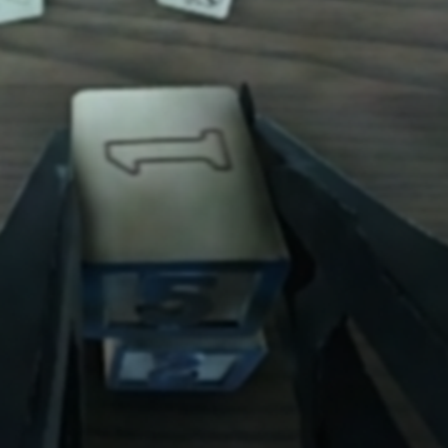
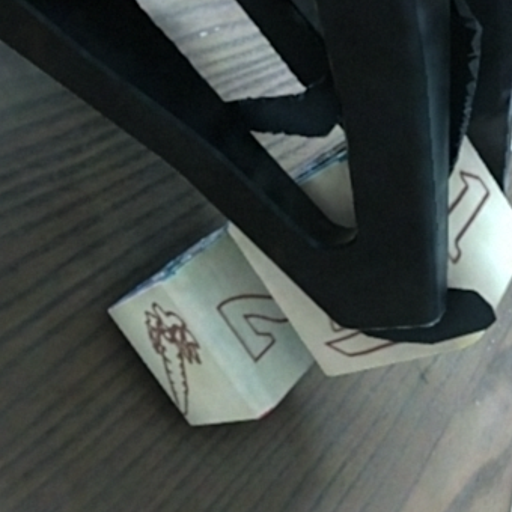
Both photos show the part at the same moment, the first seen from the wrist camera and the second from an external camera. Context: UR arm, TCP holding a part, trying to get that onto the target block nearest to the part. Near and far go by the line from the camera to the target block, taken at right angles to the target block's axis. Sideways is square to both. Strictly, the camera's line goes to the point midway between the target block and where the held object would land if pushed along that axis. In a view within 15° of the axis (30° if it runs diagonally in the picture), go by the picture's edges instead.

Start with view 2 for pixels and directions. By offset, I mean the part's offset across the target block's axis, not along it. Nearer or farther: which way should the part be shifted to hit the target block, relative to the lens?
Nearer
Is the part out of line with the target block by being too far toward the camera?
No
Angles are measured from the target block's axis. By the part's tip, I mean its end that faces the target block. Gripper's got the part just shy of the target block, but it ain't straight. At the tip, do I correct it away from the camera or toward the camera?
Away
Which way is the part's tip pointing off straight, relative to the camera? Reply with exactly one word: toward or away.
toward
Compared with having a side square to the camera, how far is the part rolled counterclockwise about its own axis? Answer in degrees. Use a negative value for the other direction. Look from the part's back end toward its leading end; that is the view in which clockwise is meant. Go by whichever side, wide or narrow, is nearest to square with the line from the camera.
14.7
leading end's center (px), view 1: (157, 247)
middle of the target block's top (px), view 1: (179, 262)
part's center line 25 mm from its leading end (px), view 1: (164, 178)
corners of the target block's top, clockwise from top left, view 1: (107, 192), (227, 193), (268, 350), (117, 348)
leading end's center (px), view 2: (317, 258)
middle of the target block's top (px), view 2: (267, 299)
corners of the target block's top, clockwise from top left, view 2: (166, 275), (267, 199), (351, 320), (268, 416)
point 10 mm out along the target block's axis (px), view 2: (299, 287)
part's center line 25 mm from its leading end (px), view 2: (428, 210)
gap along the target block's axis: 11.2 mm
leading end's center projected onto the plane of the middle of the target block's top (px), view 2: (281, 274)
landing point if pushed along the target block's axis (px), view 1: (150, 271)
